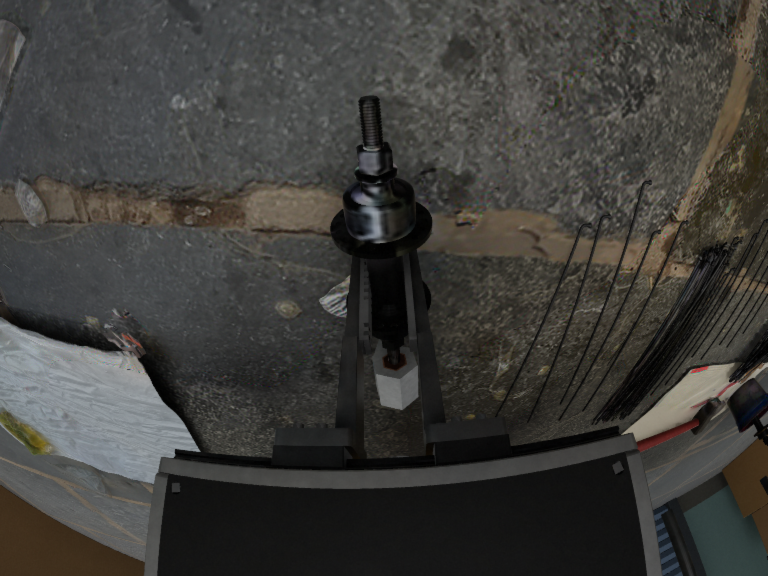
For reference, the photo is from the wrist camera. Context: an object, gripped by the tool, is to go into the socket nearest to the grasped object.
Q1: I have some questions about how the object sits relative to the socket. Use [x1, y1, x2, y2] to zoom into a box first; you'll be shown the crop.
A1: [370, 310, 470, 410]
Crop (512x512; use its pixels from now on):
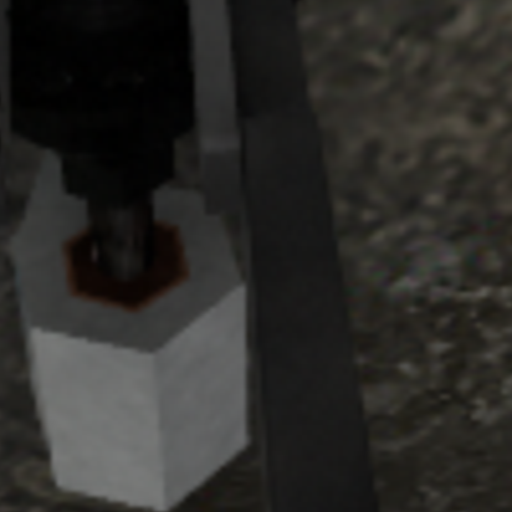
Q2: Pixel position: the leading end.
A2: (125, 257)
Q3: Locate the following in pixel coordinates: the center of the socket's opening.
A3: (125, 260)
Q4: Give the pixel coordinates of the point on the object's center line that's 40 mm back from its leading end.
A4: (104, 41)
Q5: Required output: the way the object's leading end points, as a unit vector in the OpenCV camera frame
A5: [0.08, 0.71, 0.70]
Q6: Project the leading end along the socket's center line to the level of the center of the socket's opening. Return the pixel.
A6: (128, 292)
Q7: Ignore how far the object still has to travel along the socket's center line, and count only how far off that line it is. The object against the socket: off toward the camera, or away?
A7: toward the camera
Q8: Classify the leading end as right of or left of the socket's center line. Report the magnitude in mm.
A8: 0.0 mm
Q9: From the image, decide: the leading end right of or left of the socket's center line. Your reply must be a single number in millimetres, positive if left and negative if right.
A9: 0.0
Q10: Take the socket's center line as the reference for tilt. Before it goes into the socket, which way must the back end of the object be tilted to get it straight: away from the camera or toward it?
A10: The back end must be tilted 6° away from the camera.
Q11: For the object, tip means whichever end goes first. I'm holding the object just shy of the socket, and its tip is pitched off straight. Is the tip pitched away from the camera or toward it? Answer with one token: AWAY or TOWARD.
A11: AWAY
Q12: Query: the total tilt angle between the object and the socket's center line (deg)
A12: 6 deg
